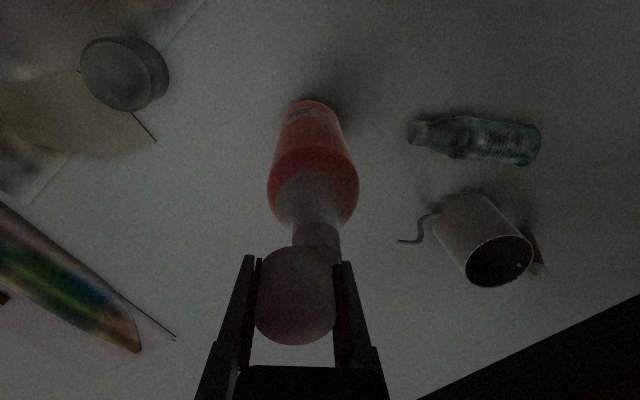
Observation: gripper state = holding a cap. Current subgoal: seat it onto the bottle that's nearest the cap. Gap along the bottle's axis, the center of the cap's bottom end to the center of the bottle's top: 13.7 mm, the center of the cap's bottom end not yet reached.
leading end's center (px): [296, 276]
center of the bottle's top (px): [317, 264]
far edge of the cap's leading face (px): [297, 303]
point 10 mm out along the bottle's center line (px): [318, 279]
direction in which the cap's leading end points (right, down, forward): [-0.05, -0.48, 0.87]
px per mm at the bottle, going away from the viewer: 1.6
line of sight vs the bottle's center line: 41 deg
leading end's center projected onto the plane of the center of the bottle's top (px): [296, 255]
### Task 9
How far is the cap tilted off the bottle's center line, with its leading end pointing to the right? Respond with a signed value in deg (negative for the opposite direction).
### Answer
0
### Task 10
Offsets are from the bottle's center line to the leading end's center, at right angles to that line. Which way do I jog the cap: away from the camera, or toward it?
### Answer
away
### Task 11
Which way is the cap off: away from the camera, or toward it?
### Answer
toward
